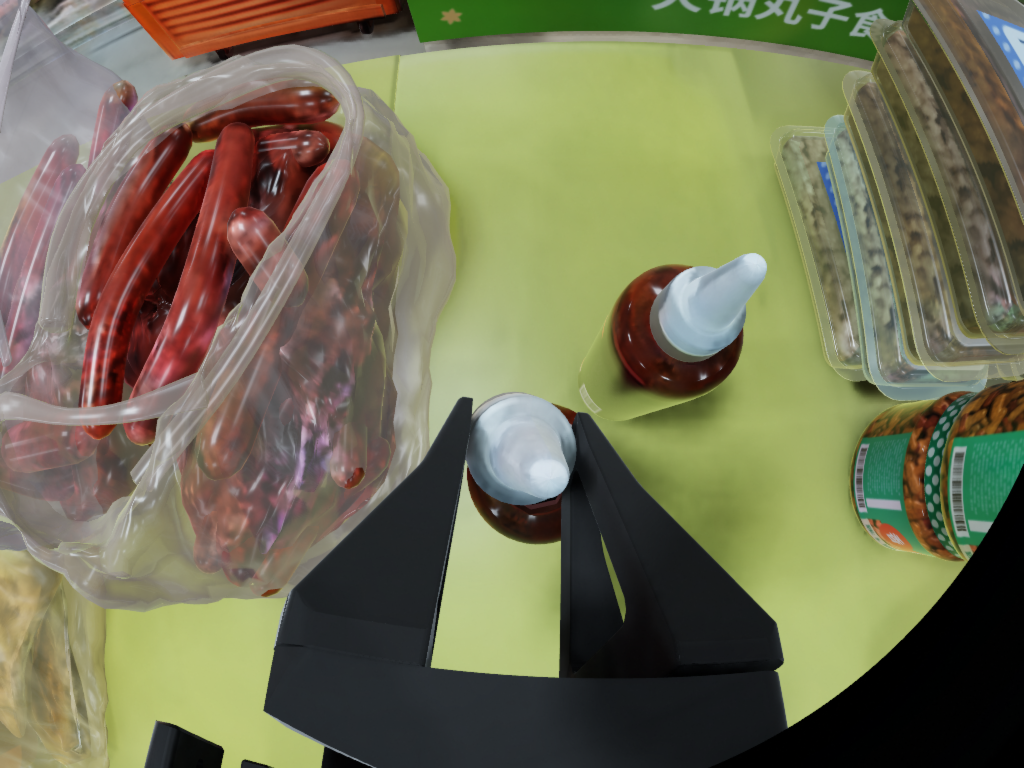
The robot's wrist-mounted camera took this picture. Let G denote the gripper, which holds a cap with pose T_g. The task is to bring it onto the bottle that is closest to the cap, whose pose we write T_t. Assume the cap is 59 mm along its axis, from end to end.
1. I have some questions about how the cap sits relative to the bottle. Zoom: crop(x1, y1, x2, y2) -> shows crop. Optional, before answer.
crop(420, 350, 690, 620)
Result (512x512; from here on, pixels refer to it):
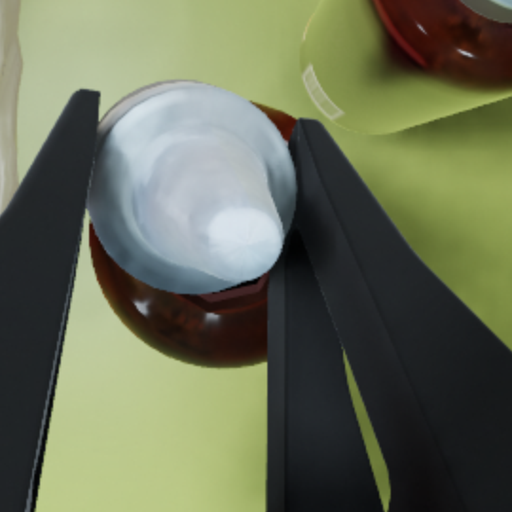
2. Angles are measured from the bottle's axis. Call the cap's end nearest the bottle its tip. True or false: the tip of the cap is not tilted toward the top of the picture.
False
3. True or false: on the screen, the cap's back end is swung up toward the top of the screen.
False
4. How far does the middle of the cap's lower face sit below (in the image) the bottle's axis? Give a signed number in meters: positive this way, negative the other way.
-0.0093
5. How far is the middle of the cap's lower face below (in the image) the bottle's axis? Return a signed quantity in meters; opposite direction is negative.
-0.0093
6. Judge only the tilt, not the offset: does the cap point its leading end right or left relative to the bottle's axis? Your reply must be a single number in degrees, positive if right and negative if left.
-9
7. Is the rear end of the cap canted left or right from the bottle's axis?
Right
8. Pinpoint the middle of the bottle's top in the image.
(221, 238)
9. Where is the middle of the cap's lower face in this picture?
(178, 175)
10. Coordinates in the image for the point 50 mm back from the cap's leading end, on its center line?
(232, 232)
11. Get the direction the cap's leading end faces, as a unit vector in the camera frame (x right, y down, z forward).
[-0.10, 0.00, 0.99]
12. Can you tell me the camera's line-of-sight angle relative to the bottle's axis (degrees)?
2°
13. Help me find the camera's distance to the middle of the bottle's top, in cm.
15.2 cm
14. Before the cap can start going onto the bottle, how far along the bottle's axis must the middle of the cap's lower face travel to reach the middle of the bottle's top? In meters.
Unclear when looking along the axis: about 0.0000 to 0.0100 m. A look from the side would settle it.
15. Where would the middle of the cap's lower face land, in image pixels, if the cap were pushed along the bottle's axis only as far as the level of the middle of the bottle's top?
(180, 177)
